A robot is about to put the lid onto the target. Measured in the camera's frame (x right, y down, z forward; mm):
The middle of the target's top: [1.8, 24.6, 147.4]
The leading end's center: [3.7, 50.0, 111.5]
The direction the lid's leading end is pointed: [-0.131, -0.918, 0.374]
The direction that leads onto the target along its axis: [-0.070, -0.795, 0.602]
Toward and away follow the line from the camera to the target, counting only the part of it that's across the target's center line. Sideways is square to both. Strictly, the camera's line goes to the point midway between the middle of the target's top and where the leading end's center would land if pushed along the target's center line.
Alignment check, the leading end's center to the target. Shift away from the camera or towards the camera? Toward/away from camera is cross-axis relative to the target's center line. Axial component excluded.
Away

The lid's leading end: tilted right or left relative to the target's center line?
Left

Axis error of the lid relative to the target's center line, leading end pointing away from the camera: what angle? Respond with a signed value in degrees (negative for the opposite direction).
-15.1

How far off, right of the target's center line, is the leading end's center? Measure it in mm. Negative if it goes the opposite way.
0
